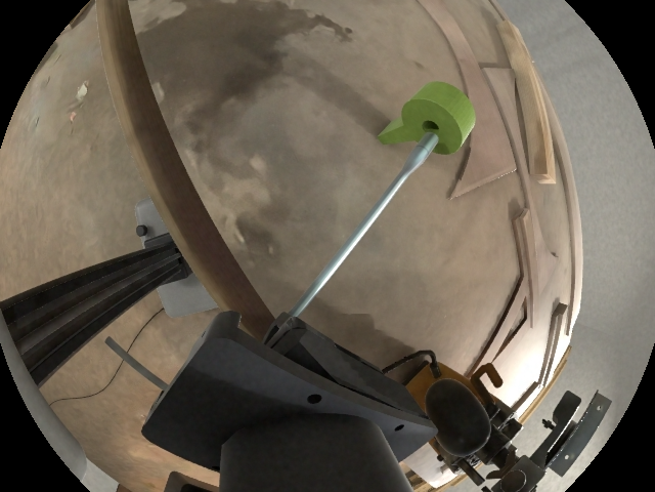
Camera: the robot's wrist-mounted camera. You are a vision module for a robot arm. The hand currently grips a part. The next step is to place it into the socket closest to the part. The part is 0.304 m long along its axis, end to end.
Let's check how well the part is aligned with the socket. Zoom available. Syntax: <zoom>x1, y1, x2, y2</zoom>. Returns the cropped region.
<zoom>390, 80, 500, 190</zoom>
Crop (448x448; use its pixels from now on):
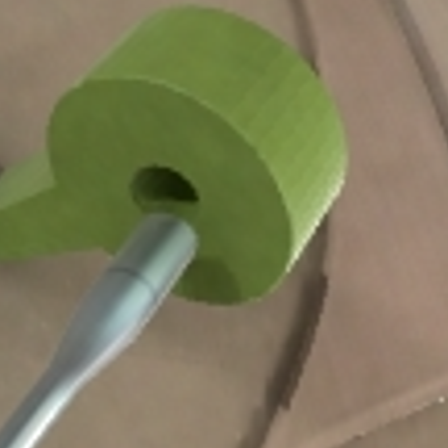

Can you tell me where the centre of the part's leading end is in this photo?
[168, 236]

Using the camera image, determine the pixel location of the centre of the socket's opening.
[164, 197]

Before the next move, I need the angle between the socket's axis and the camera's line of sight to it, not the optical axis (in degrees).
48°

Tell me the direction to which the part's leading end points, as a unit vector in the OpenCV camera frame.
[0.63, -0.77, 0.09]

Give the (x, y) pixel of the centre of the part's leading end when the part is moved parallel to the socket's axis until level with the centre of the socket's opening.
[192, 205]

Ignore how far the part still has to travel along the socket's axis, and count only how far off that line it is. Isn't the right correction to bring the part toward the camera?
No

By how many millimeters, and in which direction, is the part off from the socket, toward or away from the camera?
3.9 mm toward the camera

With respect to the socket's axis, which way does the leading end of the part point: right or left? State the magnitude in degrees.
0°
